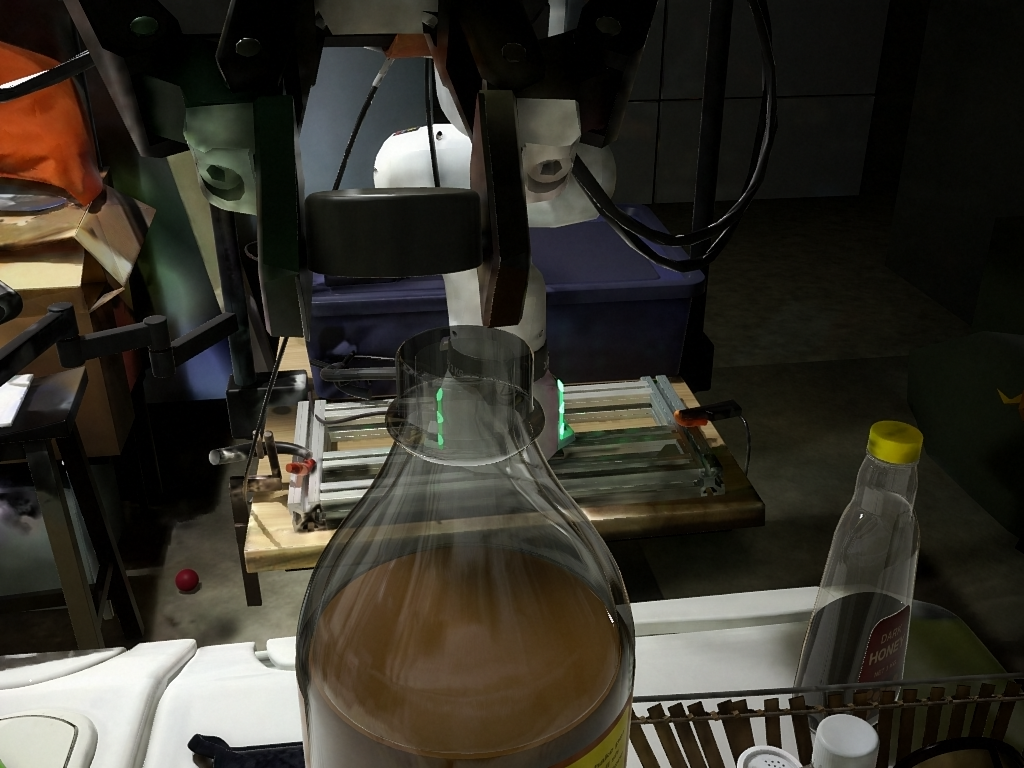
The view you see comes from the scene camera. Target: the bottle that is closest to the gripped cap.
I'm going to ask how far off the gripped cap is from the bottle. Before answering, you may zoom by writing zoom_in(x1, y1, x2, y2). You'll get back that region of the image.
zoom_in(180, 30, 640, 490)
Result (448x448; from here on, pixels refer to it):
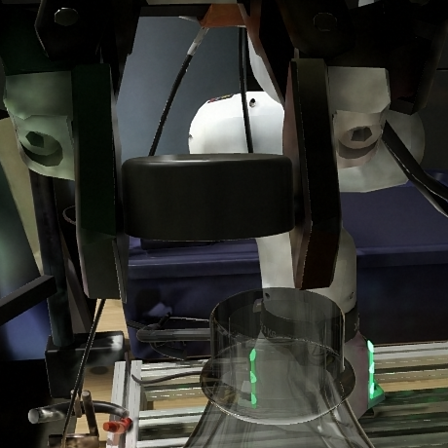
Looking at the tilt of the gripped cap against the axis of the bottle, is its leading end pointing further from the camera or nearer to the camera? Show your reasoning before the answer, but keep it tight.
If it were straight, the gripped cap would be seen about 71° from end-on
It's seen about 83° from end-on
Its rear end leans 83 - 71 = 12° further from the camera, so its leading end points nearer to the camera
Final answer: Nearer
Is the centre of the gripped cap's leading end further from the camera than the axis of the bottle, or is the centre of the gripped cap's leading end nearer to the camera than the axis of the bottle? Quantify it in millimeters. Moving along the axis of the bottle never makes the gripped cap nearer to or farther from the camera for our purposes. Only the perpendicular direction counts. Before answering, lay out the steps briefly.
Leading end at (210, 229), bottle at (276, 311)
Gap along the axis ≈ 14.5 mm
Pushed straight on, it lands at (214, 304)
Its miss has a component of 9.0 px further from the camera
Scale that way ≈ 2.22 px/mm
Offset = 9.0 / 2.22 = 4.1 mm
Final answer: 4.1 mm further
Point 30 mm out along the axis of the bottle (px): (272, 148)
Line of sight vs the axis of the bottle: 66°
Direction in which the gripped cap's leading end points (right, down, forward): [0.02, 0.97, 0.24]
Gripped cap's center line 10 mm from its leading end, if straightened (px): (207, 175)
